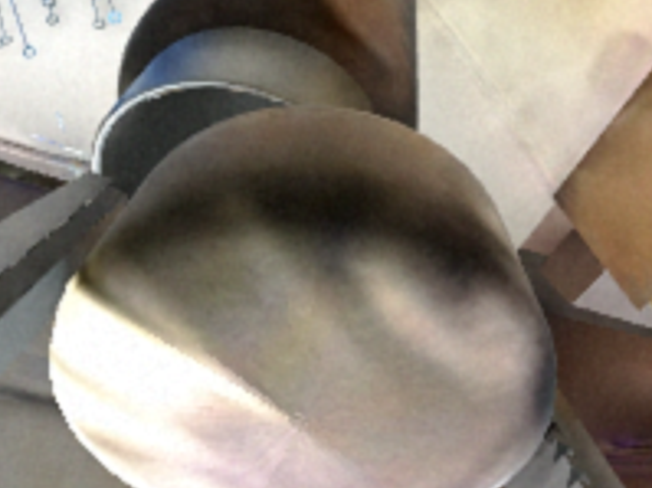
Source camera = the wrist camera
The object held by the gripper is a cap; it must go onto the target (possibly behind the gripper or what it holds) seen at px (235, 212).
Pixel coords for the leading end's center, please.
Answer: (315,288)
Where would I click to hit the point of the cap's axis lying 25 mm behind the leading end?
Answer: (302,406)
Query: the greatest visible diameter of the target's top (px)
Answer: 304 px
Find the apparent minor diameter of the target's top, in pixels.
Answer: 211 px
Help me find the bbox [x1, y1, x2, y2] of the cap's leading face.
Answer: [124, 106, 511, 408]
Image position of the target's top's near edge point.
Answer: (260,84)
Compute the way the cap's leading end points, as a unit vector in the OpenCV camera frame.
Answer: [0.04, -0.54, 0.84]
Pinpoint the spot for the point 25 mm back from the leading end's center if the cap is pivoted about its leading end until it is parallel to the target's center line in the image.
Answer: (291,422)
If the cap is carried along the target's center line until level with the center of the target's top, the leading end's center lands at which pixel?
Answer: (327,226)
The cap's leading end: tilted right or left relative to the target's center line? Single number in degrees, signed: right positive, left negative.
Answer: -1.3
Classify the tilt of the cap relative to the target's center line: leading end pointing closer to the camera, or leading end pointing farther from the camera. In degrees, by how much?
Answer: Farther, 10.3 degrees
